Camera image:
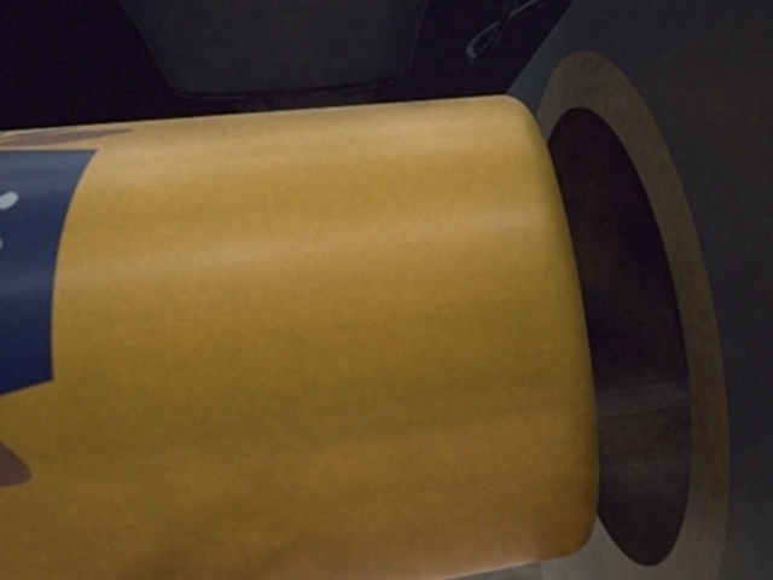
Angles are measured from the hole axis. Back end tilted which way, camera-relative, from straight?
Away from the camera.

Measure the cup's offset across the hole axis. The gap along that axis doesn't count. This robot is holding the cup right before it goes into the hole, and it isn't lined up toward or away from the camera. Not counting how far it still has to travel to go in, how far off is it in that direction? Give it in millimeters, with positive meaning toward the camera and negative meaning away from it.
+8.5 mm

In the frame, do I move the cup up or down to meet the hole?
down
